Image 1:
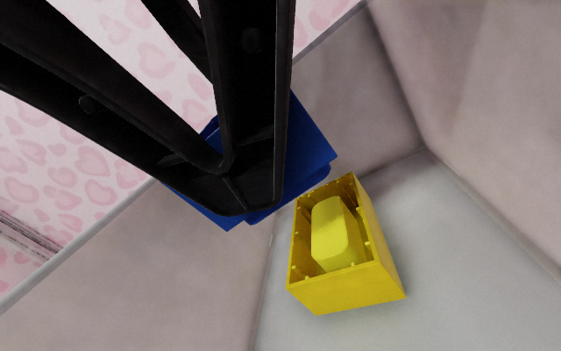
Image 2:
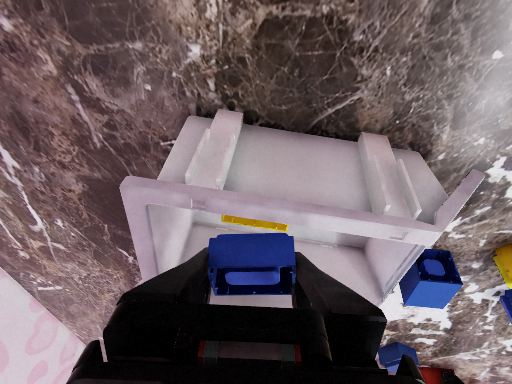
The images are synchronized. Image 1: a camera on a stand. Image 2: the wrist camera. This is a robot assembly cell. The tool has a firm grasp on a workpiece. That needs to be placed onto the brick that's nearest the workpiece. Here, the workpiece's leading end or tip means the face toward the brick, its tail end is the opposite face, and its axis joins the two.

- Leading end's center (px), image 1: [282, 164]
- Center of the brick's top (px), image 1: [324, 220]
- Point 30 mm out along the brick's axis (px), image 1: [279, 164]
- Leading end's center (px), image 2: [253, 246]
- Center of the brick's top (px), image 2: [256, 212]
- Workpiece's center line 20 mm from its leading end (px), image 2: [252, 275]
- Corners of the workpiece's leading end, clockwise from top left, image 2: [215, 233], [288, 232], [288, 258], [222, 259]
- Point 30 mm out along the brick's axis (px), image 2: [250, 247]
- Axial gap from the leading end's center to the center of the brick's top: 30.0 mm
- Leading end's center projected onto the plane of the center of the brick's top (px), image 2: [258, 211]
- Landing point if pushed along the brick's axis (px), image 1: [328, 221]
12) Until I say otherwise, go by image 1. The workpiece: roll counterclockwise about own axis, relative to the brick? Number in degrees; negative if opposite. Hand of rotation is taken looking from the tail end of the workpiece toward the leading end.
10
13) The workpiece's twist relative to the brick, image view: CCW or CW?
CCW
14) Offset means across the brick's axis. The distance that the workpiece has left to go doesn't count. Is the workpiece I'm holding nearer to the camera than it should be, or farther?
It's nearer than it should be.
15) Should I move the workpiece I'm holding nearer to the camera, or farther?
I should move it farther.
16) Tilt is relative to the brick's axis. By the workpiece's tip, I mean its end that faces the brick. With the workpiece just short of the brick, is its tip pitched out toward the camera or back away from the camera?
Back away from the camera
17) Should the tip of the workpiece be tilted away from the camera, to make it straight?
No
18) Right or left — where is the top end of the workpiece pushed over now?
It is pushed over to the left.
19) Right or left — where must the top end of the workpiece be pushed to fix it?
It must be pushed to the right.
